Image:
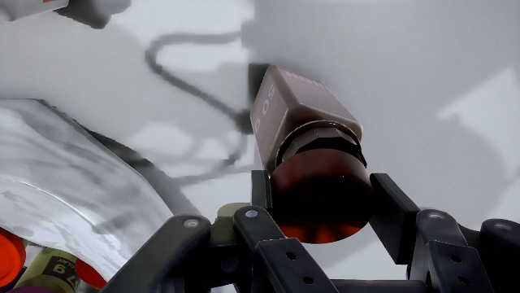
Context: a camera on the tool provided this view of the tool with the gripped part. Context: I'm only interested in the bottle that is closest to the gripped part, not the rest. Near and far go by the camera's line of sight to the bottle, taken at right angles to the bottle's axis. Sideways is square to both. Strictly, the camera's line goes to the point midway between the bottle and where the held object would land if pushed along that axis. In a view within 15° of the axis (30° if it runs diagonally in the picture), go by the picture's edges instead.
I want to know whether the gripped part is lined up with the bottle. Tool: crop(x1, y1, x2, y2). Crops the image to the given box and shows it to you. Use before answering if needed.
crop(220, 100, 400, 280)
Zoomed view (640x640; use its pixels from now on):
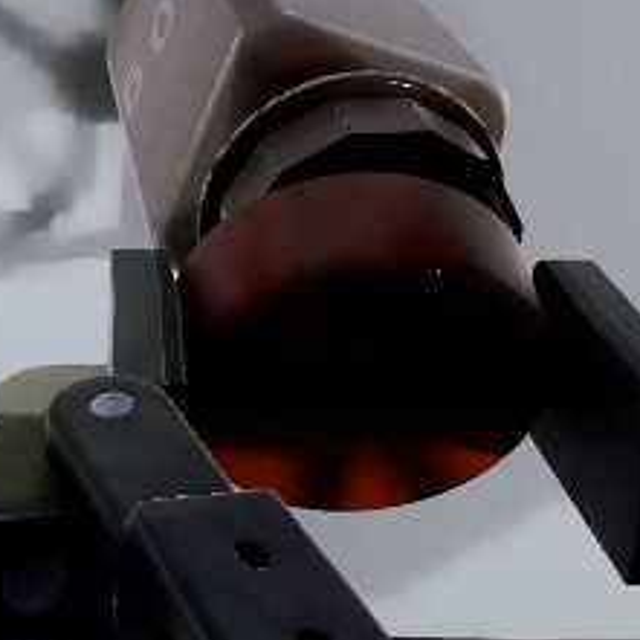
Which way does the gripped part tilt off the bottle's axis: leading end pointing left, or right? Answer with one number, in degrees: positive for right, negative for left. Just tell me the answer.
11
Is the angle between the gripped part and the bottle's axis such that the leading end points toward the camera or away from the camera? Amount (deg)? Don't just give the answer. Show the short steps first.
Leading end at (347, 310)
10 mm back along its center line: (359, 370)
If it were straight, that would be at (369, 355)
The difference has a component of 10.3 px away from the camera
At about 6.99 px/mm, that's 10.3 / 6.99 = 1.5 mm
Its rear end leans asin(1.5 / 10) = 9° that way, so its leading end points toward the camera
Final answer: 9° toward
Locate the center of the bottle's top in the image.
(378, 266)
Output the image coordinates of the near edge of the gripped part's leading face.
(276, 186)
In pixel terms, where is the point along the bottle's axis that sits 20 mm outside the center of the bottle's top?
(426, 354)
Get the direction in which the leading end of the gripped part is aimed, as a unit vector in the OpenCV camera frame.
[-0.01, -0.62, 0.79]
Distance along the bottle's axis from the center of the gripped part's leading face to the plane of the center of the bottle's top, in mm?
6.6 mm
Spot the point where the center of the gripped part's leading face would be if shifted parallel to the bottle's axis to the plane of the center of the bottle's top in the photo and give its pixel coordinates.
(334, 283)
